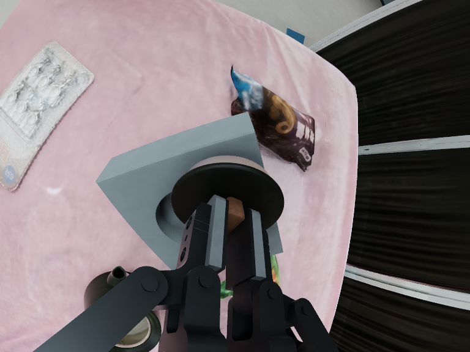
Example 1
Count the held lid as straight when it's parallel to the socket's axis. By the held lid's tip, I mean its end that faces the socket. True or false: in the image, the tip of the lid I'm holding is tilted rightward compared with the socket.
True
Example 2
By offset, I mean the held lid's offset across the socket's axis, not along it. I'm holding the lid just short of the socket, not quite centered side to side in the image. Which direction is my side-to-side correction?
Leftward.
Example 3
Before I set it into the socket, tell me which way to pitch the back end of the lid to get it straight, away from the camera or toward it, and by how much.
Toward the camera by 7°
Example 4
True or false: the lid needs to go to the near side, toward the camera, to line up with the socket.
False
